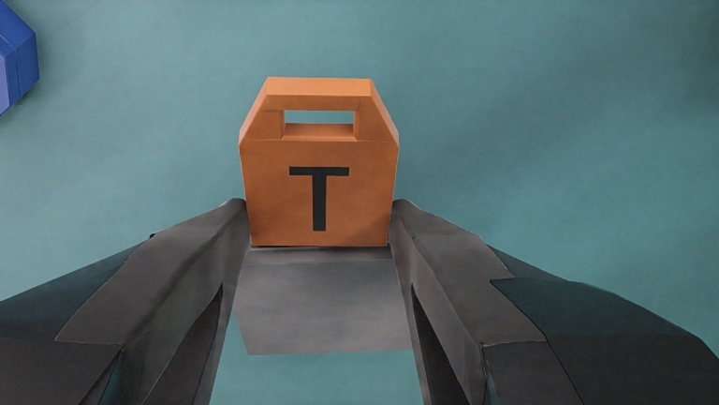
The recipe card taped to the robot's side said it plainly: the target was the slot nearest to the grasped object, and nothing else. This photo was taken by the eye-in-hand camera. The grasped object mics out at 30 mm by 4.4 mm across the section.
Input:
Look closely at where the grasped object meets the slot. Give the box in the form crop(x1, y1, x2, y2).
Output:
crop(190, 0, 510, 320)
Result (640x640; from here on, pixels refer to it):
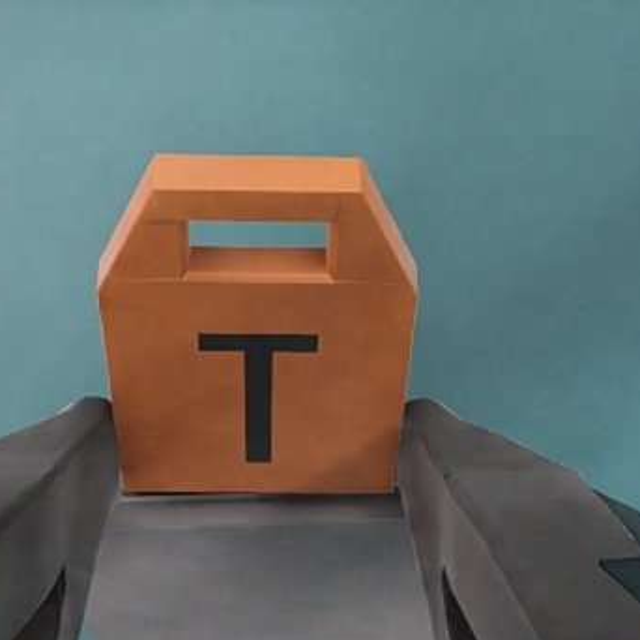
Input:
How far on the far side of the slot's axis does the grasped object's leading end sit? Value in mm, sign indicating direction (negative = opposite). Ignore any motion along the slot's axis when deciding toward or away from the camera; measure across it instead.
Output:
-2.4
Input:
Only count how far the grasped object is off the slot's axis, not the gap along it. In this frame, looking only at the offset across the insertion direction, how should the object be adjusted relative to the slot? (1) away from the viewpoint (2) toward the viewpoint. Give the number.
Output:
1
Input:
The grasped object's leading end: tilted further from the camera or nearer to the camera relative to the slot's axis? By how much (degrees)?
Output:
1° further
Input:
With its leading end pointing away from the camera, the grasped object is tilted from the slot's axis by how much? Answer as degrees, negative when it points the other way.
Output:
1
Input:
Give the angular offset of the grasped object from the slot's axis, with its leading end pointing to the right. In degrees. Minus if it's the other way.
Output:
-4
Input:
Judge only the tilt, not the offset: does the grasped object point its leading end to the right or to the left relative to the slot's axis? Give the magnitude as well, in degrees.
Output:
4° left
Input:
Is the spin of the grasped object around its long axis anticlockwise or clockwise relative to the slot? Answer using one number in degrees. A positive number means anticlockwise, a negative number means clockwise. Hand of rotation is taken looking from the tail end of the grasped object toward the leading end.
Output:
0
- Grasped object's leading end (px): (259,477)
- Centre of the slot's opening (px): (260,471)
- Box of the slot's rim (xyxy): [121, 446, 398, 497]
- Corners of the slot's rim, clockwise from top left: (125,455), (396,446), (398,488), (121,497)
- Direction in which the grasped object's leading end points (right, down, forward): [-0.04, 0.59, 0.81]
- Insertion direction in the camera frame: [0.03, 0.60, 0.80]
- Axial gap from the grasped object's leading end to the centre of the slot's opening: 2.3 mm
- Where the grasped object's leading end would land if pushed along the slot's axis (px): (260,488)
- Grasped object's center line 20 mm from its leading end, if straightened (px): (245,366)
